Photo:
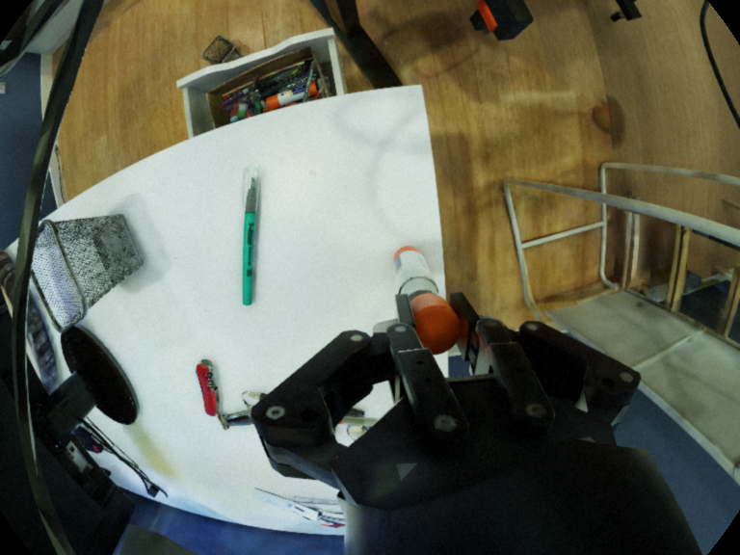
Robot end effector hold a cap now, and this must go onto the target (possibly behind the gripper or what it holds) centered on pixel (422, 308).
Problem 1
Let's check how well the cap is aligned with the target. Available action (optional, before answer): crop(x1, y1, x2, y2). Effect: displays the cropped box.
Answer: crop(390, 260, 490, 360)
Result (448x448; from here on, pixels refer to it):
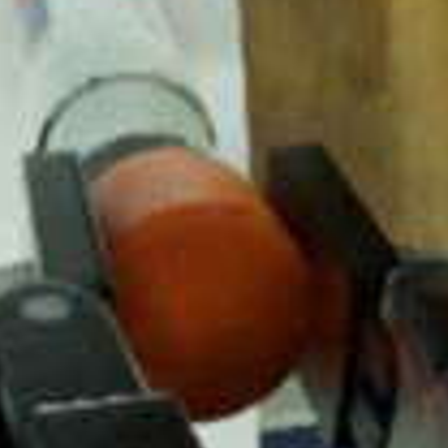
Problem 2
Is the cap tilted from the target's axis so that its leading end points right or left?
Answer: Left
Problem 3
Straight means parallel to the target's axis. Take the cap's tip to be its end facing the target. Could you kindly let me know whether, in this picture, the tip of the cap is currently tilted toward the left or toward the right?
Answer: The tip is tilted toward the left.
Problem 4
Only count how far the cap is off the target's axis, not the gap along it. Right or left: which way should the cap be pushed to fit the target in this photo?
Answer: It should be pushed to the left.
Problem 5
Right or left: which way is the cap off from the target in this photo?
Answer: It's off to the right.
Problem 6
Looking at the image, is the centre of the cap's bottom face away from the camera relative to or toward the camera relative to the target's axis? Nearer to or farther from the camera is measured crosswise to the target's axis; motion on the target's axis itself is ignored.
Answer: Away
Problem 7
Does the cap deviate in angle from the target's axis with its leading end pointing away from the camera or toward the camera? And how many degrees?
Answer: Away, 9 degrees
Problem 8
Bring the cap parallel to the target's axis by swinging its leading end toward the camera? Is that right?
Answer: Yes
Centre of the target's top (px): (143, 215)
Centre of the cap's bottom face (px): (166, 250)
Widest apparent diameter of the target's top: 179 px
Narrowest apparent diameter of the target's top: 156 px
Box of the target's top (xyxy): [55, 132, 231, 293]
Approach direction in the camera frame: [0.03, -0.35, 0.94]
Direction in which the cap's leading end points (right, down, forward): [0.03, -0.18, 0.98]
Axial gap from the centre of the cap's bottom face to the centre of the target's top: 6.7 mm
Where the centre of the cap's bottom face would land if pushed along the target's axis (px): (159, 226)
